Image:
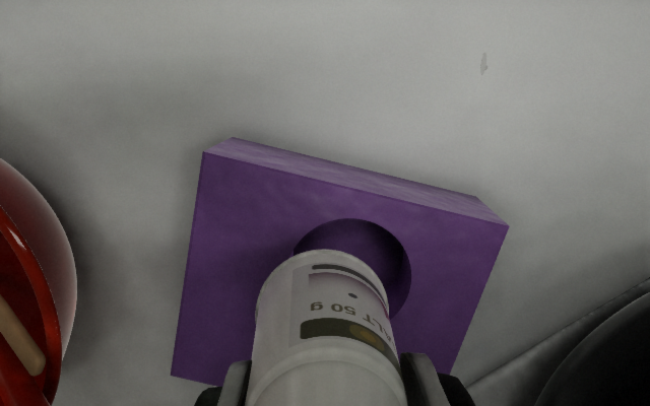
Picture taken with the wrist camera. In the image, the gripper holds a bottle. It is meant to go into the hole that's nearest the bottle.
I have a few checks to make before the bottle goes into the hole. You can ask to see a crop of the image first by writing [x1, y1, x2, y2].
[190, 56, 540, 406]
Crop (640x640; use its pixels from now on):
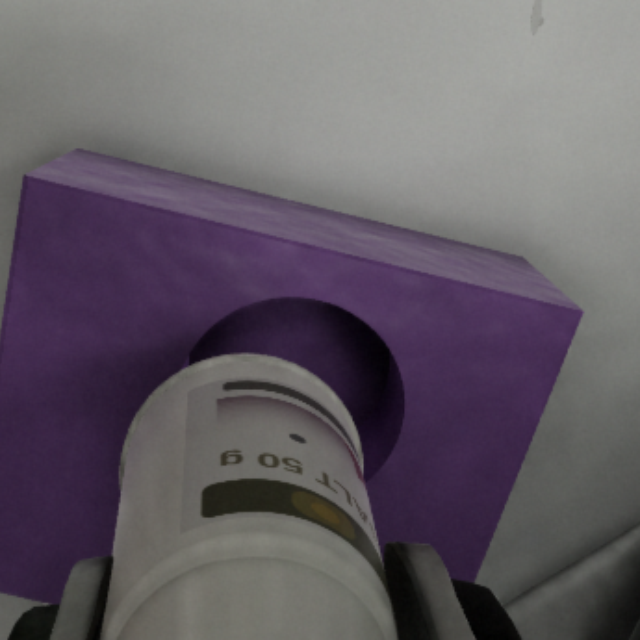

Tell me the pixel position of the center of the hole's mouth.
(289, 408)

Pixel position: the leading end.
(241, 469)

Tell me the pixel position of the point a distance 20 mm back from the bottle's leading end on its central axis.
(243, 528)

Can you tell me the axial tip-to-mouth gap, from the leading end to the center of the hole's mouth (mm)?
15.2

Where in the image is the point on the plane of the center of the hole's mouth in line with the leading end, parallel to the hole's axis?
(245, 429)

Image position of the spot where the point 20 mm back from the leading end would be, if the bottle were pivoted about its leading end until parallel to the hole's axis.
(235, 538)

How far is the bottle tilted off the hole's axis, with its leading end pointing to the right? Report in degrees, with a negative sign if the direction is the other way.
-4

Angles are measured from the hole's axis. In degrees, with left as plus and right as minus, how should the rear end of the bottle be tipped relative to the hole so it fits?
+4°

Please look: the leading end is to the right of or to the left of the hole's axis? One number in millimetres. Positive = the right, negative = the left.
-8.8

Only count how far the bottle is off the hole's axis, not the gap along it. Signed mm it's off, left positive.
8.8 mm

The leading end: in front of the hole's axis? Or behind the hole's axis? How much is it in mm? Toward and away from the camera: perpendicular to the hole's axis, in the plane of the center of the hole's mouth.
5.3 mm behind

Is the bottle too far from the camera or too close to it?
Too far from the camera, by 5.3 mm.

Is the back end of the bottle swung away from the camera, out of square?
No

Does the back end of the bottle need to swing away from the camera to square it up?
Yes
